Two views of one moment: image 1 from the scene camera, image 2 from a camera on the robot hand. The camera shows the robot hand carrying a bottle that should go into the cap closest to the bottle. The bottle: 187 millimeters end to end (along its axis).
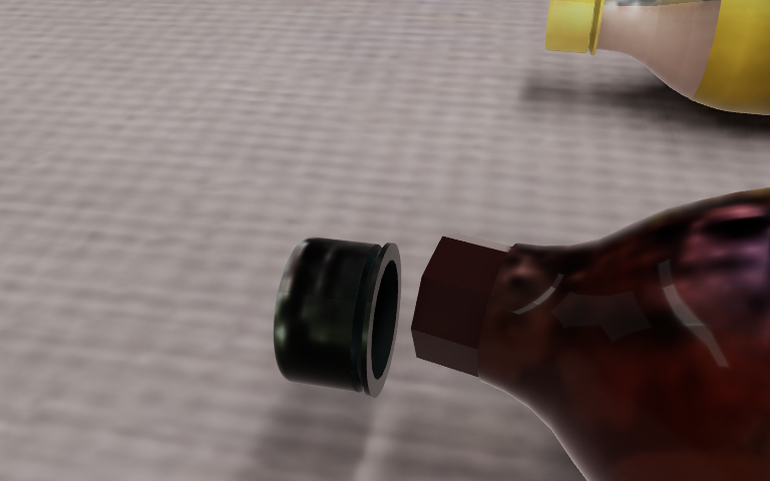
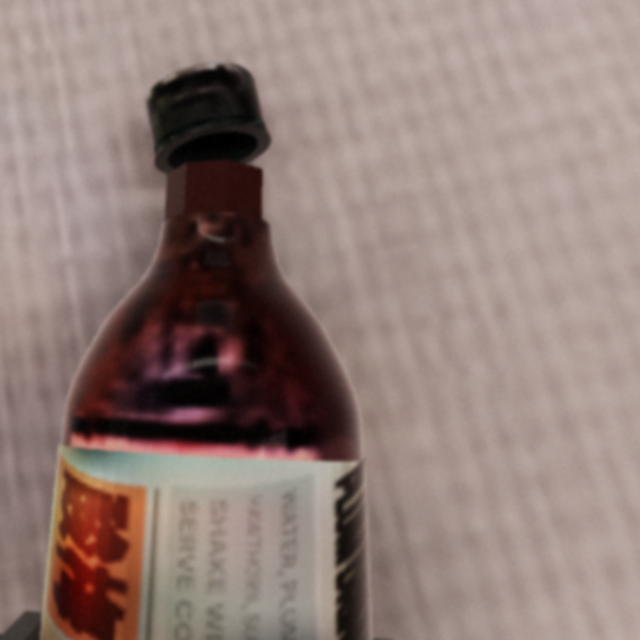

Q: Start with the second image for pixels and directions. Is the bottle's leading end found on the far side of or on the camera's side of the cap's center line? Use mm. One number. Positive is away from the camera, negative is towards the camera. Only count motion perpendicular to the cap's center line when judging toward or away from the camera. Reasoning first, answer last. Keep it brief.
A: The second image: leading end at (218, 178), cap at (212, 152)
The first image: leading end at (437, 293), cap at (385, 319)
Let g be the gap along the axis, d the offset away from the second image's camera, and s the offset to the right in the second image
s ≈ 0.0 mm
In the second image it looks 6.0 mm out along the axis: 0.93 g + 0.38 d = 6.0
In the first image it looks -5.7 mm across the axis (down is positive): 0.65 d - 0.76 s = -5.7
Solving: g = 10.0 mm, d = -8.8 mm
Answer: -8.8

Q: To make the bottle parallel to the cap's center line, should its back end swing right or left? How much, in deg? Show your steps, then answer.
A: Leading end at (218, 178)
50 mm back along its center line: (211, 398)
If it were straight, that would be at (264, 394)
The difference has a component of 52.1 px left
At about 4.69 px/mm, that's 52.1 / 4.69 = 11.1 mm
Its back end leans asin(11.1 / 50) = 13° that way, so its leading end points right
Answer: Right, 13 degrees
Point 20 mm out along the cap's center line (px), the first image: (490, 332)
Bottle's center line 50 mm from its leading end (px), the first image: (734, 376)
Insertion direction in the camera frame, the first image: [-0.97, -0.10, 0.20]
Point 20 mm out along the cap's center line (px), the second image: (228, 228)
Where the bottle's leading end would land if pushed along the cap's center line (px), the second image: (209, 139)
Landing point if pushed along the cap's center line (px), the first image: (382, 287)

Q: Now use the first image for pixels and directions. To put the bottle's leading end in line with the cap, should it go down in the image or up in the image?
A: Down

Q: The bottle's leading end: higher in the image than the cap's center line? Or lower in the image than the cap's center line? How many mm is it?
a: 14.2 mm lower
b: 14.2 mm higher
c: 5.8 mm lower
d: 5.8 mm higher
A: d
